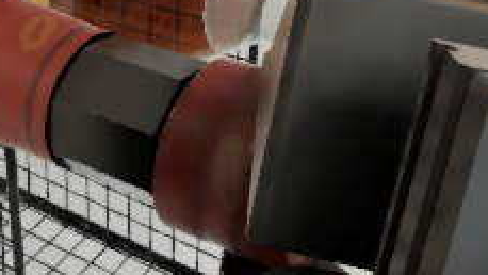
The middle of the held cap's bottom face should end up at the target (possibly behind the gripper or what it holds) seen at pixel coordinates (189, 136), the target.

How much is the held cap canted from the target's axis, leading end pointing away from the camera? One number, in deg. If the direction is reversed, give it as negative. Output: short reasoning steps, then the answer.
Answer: Leading end at (196, 139)
10 mm back along its center line: (245, 157)
If it were straight, that would be at (245, 157)
The difference has a component of 0.3 px toward the camera
At about 1.89 px/mm, that's 0.3 / 1.89 = 0.2 mm
Its back end leans asin(0.2 / 10) = 1° that way, so its leading end points away from the camera
Answer: 1
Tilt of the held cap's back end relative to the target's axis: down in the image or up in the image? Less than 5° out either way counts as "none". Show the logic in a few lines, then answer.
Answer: Leading end at (196, 139)
10 mm back along its center line: (245, 157)
If it were straight, that would be at (245, 157)
The difference has a component of 0.2 px down in the image
At about 5.81 px/mm, that's 0.2 / 5.81 = 0.0 mm
Its back end leans asin(0.0 / 10) = 0° that way
Answer: none
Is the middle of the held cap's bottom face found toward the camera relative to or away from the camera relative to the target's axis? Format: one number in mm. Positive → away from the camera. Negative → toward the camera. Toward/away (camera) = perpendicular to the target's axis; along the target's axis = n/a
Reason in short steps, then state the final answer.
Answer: Leading end at (196, 139), target at (189, 136)
Gap along the axis ≈ 0.4 mm
Pushed straight on, it lands at (194, 138)
Its miss has a component of 5.4 px away from the camera
Scale that way ≈ 2.25 px/mm
Offset = 5.4 / 2.25 = 2.4 mm
Answer: 2.4
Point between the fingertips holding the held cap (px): (281, 143)
